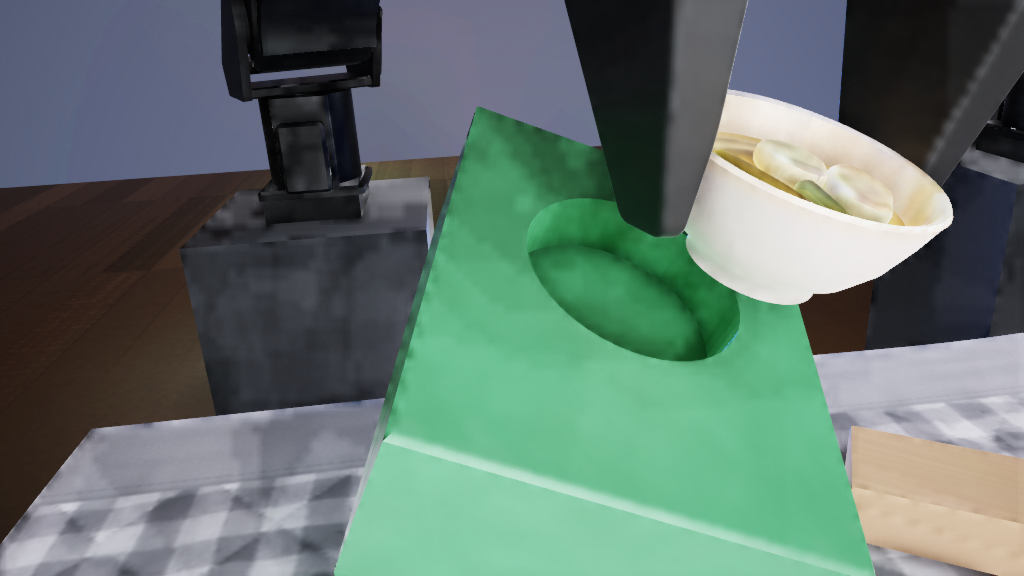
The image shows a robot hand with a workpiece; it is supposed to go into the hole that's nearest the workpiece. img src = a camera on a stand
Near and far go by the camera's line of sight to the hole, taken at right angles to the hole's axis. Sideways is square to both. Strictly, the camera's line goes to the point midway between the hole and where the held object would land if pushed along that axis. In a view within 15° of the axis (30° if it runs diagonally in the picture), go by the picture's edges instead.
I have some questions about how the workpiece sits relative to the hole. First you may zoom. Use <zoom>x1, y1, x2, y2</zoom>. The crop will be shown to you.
<zoom>420, 6, 990, 576</zoom>
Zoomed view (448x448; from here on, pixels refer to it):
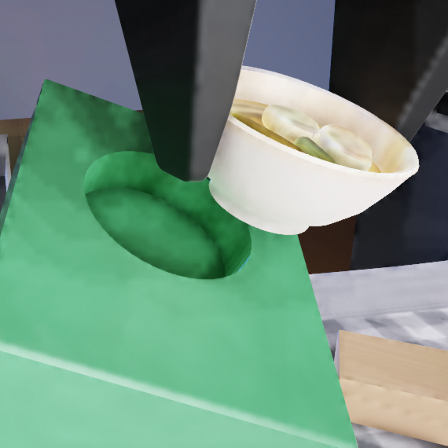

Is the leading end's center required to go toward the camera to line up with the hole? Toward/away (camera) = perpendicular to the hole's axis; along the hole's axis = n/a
No

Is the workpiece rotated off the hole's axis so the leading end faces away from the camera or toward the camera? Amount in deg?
Toward, 5 degrees

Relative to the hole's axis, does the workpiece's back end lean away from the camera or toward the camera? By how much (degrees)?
Away, 5 degrees

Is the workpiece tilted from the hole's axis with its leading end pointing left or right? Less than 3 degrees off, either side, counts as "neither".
Right

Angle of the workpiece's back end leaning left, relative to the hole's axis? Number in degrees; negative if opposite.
7

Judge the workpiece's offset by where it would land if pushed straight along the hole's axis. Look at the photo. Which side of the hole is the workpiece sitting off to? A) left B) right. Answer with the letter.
B

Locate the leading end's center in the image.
(258, 202)

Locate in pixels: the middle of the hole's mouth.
(169, 209)

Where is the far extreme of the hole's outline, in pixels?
(197, 172)

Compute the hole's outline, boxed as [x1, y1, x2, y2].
[83, 151, 251, 279]

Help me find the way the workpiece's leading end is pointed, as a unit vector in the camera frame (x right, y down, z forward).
[-0.26, 0.80, 0.55]

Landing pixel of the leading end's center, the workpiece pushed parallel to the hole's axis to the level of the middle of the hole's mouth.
(223, 250)
